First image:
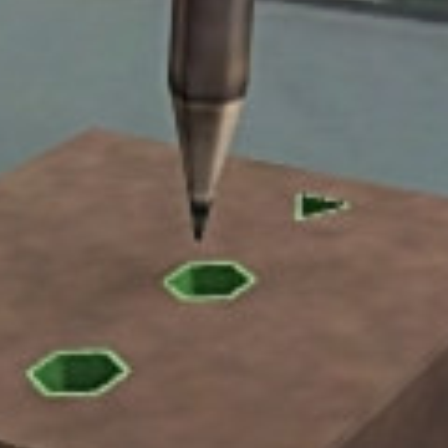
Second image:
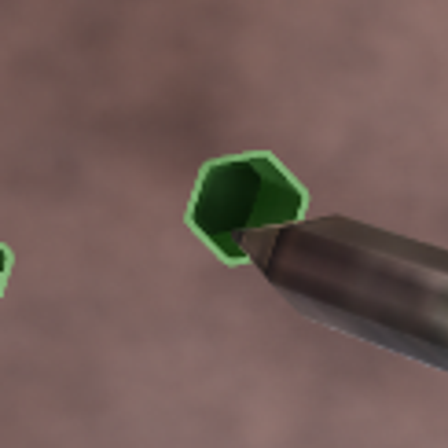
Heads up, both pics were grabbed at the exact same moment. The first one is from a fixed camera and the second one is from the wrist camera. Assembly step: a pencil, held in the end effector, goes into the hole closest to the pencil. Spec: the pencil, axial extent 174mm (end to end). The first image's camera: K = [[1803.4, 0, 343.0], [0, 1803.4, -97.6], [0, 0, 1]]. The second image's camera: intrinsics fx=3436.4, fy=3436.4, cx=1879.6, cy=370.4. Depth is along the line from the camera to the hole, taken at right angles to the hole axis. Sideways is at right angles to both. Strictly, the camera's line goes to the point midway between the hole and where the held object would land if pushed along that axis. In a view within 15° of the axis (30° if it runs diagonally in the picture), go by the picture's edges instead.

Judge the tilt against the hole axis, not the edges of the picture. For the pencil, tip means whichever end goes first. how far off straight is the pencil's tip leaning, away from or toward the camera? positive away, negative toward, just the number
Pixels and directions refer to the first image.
-4.7°

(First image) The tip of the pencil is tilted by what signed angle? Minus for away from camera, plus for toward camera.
+4.7°

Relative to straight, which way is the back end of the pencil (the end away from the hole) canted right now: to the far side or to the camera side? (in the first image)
Far side

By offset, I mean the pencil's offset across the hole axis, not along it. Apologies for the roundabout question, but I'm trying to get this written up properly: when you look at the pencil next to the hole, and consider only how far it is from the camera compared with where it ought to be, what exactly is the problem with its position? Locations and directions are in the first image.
It's too close to the camera

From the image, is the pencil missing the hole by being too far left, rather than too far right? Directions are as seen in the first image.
Yes

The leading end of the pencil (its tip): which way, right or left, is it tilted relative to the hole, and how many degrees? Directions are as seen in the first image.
Left, 6.2°

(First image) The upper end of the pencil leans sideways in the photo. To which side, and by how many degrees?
Right, 6.2°

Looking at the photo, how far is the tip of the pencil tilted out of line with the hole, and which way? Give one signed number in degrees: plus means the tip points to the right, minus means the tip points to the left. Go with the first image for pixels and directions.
-6.2°
